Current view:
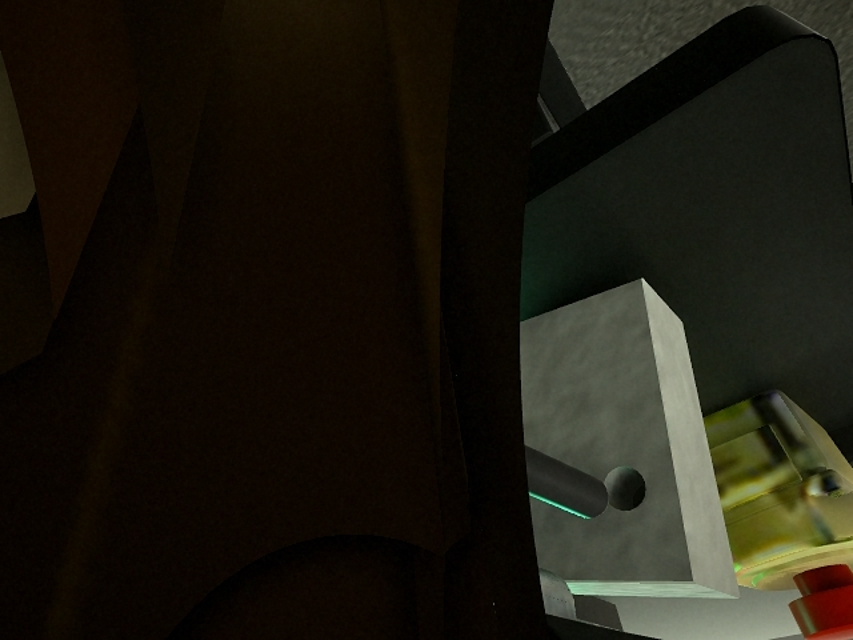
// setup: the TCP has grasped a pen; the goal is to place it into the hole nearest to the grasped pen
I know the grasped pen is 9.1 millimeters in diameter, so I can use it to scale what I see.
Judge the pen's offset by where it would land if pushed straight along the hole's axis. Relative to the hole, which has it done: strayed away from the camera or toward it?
toward
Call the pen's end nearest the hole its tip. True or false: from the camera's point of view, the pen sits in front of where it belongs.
True
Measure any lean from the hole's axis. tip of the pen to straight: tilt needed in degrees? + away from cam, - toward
+12.9°
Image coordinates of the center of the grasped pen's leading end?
[596, 500]
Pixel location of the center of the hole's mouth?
[624, 488]
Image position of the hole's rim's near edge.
[644, 497]
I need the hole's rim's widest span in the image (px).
45
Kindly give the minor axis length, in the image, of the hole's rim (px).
42
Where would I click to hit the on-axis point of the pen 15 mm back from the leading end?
[550, 480]
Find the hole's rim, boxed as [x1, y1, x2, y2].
[603, 466, 645, 511]
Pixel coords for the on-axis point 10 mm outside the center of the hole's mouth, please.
[605, 478]
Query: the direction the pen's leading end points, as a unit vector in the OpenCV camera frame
[0.80, 0.43, 0.40]
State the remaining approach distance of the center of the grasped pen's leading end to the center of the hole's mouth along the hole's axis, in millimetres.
15.0 mm
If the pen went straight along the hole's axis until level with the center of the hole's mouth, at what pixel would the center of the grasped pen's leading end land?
[625, 513]
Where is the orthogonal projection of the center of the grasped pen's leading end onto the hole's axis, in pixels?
[595, 473]
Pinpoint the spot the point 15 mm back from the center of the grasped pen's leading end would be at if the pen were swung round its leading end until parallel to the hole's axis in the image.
[562, 484]
